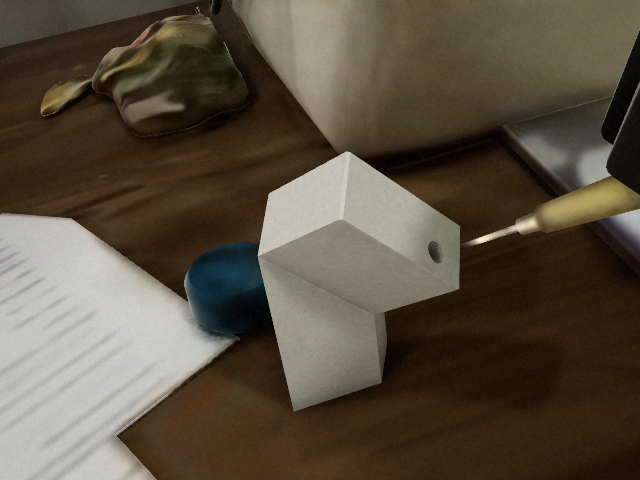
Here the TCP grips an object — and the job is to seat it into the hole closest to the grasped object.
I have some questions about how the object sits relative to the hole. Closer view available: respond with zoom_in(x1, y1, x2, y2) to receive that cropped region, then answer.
zoom_in(390, 130, 590, 330)
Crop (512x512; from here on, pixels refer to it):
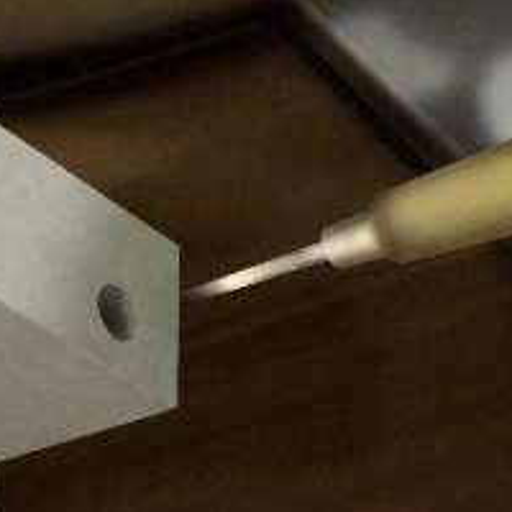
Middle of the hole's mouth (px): (117, 312)
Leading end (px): (178, 300)
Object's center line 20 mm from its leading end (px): (367, 236)
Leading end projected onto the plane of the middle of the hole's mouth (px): (170, 303)
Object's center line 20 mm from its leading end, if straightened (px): (363, 234)
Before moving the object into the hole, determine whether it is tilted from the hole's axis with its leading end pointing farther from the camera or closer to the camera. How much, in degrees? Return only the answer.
2° closer
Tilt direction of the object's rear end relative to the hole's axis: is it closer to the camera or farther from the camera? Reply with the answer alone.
Farther
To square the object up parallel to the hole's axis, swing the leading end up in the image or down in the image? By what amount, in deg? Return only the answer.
1° down
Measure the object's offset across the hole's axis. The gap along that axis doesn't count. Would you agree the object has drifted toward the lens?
No
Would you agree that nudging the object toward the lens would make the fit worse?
No
